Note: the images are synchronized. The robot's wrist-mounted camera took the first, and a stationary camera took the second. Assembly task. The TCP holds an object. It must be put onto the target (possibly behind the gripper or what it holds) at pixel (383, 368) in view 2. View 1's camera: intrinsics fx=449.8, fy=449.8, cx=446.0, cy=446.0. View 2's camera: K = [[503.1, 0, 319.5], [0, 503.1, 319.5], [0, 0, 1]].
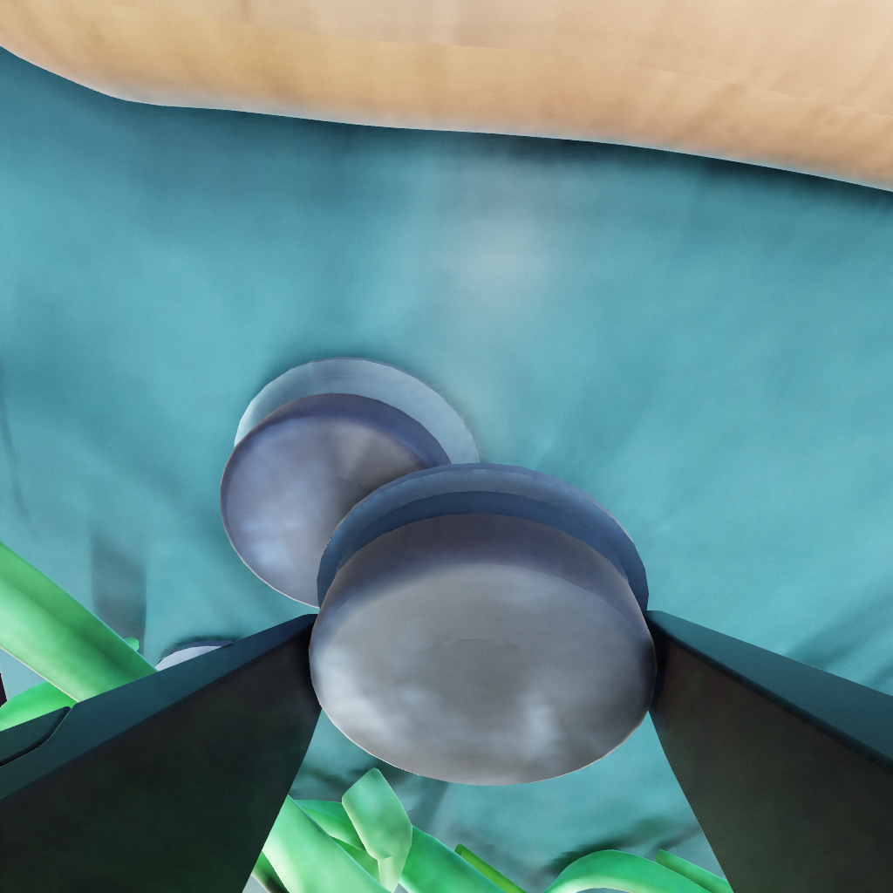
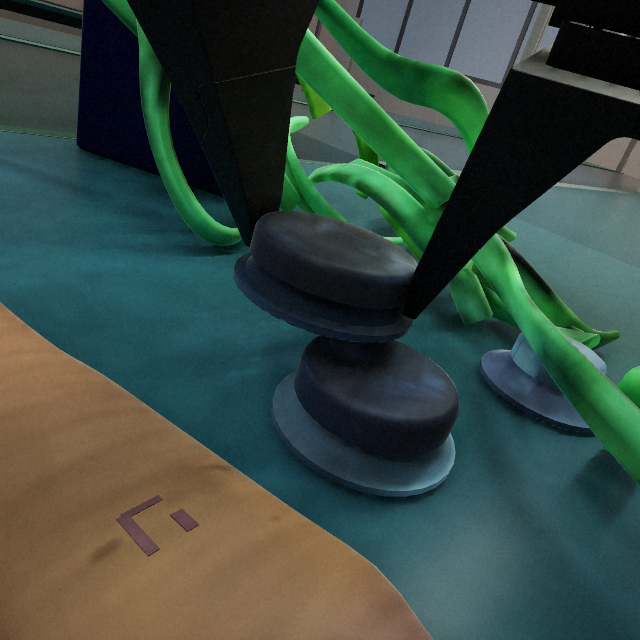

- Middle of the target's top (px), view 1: (335, 529)
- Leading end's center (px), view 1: (478, 598)
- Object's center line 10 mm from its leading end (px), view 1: (478, 646)
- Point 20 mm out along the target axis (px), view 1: (298, 608)
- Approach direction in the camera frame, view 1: [0.05, -0.43, 0.90]
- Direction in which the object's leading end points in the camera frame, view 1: [0.07, -0.46, 0.89]
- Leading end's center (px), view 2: (323, 295)
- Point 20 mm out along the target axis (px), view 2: (407, 306)
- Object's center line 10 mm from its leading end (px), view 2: (332, 266)
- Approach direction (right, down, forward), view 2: [-0.26, 0.86, 0.43]
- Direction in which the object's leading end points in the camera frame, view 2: [-0.29, 0.87, 0.41]
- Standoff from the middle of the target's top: 9 mm
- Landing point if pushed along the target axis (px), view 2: (315, 320)
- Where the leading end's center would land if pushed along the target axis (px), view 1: (477, 565)

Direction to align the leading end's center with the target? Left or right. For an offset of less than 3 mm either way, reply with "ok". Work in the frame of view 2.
Right

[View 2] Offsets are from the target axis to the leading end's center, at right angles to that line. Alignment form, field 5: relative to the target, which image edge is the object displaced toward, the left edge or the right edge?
Left edge

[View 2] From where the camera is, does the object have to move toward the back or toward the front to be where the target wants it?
front

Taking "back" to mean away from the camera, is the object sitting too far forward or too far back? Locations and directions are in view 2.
too far back

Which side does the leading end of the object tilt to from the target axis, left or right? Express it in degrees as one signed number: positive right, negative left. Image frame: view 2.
-1

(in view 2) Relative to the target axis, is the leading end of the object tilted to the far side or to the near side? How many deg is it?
1° to the near side

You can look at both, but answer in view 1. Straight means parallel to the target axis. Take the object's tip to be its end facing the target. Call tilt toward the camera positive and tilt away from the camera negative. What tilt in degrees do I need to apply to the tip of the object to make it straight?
-2°

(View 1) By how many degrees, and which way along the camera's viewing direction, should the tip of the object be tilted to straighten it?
2° away from the camera
